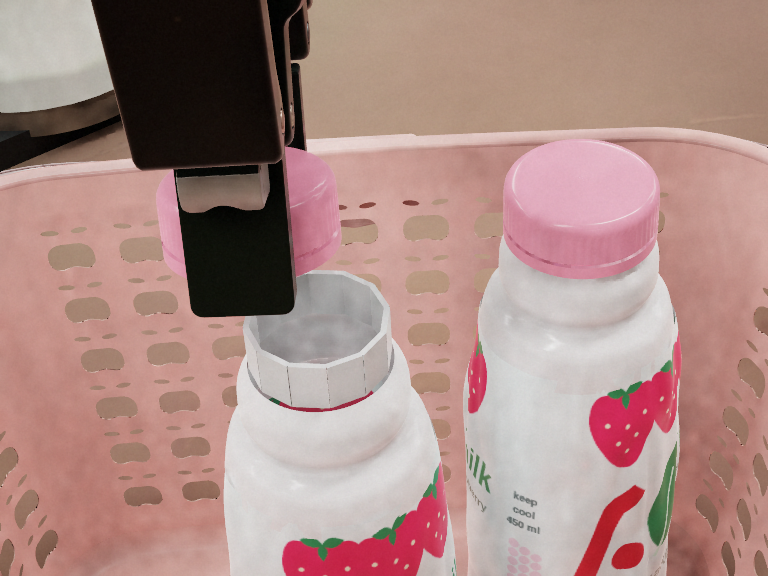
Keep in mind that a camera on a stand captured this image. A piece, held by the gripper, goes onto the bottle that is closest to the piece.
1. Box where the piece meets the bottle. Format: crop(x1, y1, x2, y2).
crop(0, 50, 450, 500)
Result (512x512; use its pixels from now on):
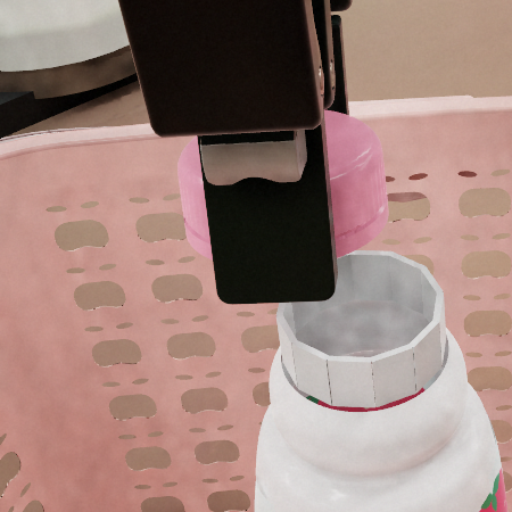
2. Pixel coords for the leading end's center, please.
(287, 220)
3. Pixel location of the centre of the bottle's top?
(359, 303)
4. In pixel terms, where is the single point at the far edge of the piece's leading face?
(283, 176)
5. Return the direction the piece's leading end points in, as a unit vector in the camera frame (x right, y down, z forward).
[0.06, 0.87, 0.48]
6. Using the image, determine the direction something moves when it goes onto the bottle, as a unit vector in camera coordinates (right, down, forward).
[0.05, 0.76, 0.65]
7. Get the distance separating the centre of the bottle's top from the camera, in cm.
33.9 cm
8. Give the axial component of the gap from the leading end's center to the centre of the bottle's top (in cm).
2.07
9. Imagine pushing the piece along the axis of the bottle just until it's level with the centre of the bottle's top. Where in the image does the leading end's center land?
(298, 298)
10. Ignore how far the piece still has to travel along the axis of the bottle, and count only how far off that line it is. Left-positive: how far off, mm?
12.4 mm
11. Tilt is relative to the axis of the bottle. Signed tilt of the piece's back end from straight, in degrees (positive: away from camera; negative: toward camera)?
+12°
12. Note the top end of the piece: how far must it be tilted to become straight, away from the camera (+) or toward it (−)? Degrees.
-12°
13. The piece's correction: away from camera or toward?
Toward the camera.
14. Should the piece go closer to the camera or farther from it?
Closer
